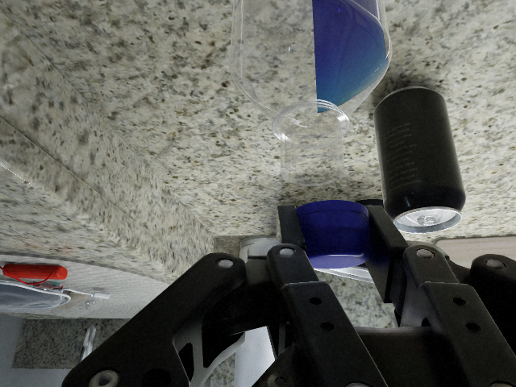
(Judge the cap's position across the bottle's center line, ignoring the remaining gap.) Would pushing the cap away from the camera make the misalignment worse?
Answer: Yes

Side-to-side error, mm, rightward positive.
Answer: 5.8 mm

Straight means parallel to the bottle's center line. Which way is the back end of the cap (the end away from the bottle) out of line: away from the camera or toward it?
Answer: Away from the camera
